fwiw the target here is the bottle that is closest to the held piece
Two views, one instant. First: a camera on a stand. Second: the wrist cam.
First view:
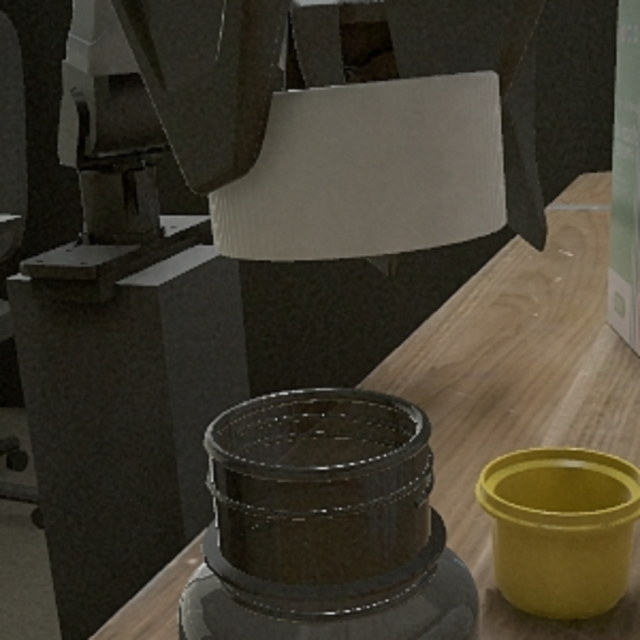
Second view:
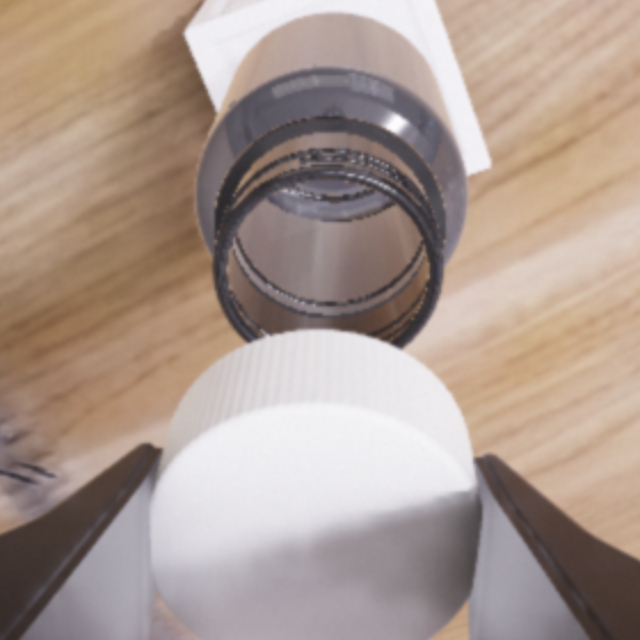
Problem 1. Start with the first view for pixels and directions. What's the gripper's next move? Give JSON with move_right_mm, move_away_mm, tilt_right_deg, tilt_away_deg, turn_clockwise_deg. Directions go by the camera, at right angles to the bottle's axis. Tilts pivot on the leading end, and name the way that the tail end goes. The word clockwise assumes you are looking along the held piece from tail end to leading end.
{"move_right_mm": -7.1, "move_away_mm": 9.2, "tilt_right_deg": 2, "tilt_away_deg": -4, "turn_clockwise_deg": 0}
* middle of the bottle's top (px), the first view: (317, 424)
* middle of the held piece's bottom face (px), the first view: (359, 234)
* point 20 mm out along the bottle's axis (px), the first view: (309, 290)
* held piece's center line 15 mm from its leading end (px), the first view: (349, 114)
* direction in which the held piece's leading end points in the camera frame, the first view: [0.10, 0.96, 0.27]
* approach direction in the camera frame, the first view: [0.06, 0.94, 0.33]
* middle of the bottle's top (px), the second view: (327, 277)
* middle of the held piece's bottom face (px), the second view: (317, 465)
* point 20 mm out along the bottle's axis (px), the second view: (324, 346)
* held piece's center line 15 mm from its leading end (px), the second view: (314, 536)
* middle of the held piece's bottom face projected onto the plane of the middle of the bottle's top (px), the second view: (324, 348)
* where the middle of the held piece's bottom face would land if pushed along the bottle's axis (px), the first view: (369, 445)
